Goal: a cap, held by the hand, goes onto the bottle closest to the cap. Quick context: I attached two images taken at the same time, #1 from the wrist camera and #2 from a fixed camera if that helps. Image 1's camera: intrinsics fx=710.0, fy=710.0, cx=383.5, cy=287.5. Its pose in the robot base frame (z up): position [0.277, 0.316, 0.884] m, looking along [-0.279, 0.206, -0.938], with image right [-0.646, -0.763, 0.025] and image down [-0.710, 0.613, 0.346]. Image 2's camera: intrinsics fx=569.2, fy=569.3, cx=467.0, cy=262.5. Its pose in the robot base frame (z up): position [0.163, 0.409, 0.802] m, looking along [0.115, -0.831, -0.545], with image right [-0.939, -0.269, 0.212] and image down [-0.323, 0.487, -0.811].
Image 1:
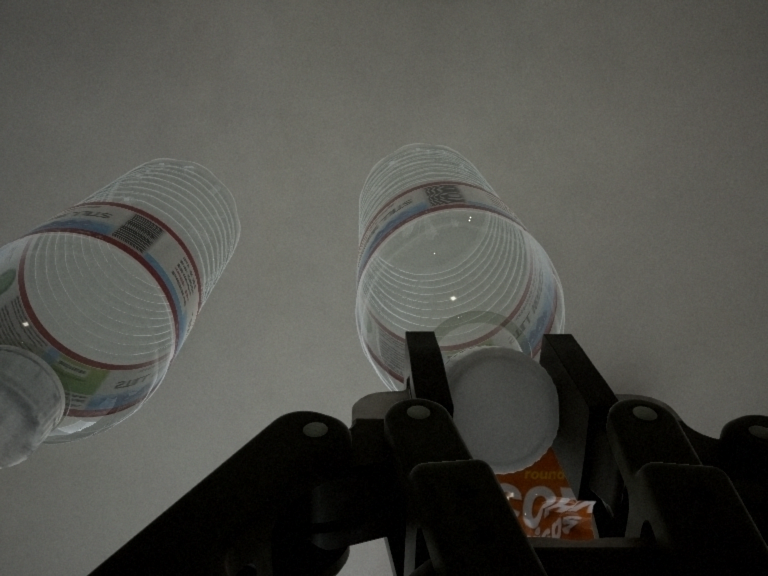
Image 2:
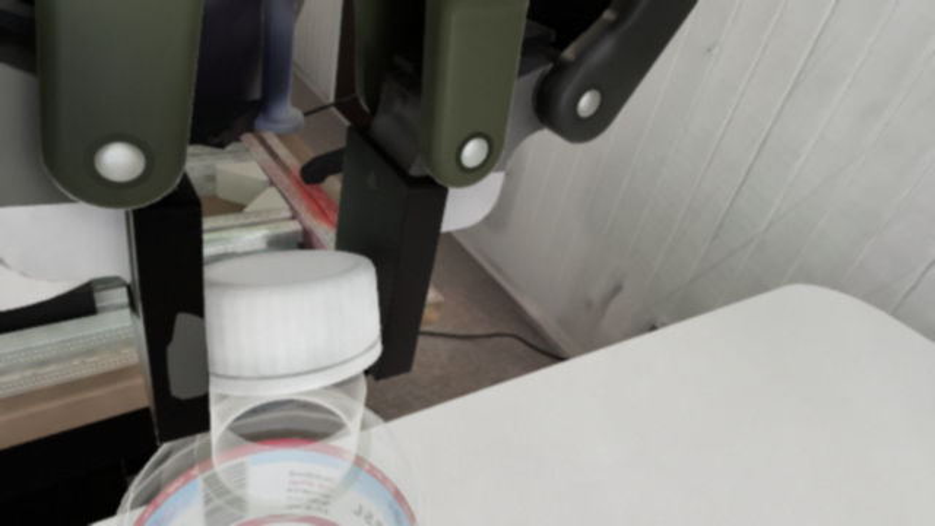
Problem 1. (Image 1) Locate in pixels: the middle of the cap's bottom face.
(487, 404)
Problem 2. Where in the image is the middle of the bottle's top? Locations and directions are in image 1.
(476, 364)
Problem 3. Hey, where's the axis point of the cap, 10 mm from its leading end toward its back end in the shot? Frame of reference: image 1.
(495, 408)
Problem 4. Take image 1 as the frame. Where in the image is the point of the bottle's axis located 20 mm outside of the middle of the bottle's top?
(489, 402)
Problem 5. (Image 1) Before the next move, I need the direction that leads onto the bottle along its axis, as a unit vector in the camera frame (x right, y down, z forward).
[-0.02, -0.35, 0.94]
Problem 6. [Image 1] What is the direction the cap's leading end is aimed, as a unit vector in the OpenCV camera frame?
[-0.03, 0.08, 1.00]
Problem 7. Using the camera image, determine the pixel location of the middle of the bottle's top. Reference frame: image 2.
(287, 437)
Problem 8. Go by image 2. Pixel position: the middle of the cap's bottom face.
(290, 355)
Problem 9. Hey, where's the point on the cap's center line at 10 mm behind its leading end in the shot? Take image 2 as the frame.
(283, 293)
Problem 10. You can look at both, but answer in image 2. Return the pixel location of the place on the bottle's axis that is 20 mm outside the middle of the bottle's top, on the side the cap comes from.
(292, 356)
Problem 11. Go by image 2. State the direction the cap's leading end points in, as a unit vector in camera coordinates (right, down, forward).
[0.03, 0.97, 0.23]
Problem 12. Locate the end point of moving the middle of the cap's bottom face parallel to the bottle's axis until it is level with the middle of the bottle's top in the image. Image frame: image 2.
(285, 440)
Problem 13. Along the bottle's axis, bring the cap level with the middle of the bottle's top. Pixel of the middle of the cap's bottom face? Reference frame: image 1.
(474, 365)
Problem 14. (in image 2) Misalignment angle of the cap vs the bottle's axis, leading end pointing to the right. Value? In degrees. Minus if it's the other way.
9
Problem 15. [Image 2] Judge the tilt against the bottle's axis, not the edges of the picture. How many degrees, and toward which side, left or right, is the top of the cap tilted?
9 degrees, left
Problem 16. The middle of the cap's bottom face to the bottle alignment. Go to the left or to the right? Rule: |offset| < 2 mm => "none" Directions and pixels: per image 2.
none
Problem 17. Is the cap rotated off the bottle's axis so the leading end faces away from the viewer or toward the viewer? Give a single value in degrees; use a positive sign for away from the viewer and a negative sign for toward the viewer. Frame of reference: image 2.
-23
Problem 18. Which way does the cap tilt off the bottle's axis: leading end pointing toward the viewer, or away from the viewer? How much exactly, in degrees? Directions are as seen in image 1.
23 degrees away
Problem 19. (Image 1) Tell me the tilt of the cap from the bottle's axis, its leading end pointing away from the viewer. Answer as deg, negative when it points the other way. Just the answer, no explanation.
23
